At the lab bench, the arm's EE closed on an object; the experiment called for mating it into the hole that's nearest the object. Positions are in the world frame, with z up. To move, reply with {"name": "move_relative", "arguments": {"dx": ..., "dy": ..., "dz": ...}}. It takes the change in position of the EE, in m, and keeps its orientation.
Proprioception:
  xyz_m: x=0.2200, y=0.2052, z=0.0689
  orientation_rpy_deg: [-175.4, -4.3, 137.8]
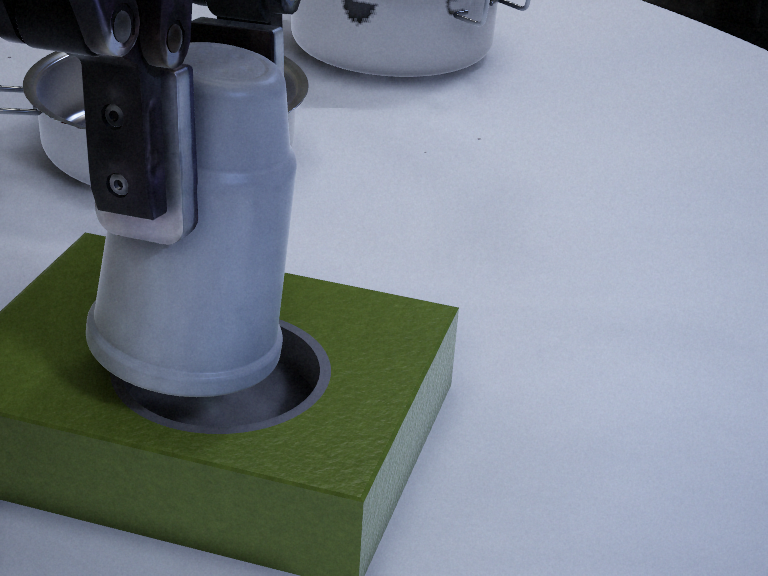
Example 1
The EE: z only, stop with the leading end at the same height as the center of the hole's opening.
{"name": "move_relative", "arguments": {"dx": 0.0000, "dy": 0.0000, "dz": -0.0075}}
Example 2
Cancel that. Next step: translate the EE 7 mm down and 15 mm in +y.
{"name": "move_relative", "arguments": {"dx": 0.0000, "dy": 0.0150, "dz": -0.0070}}
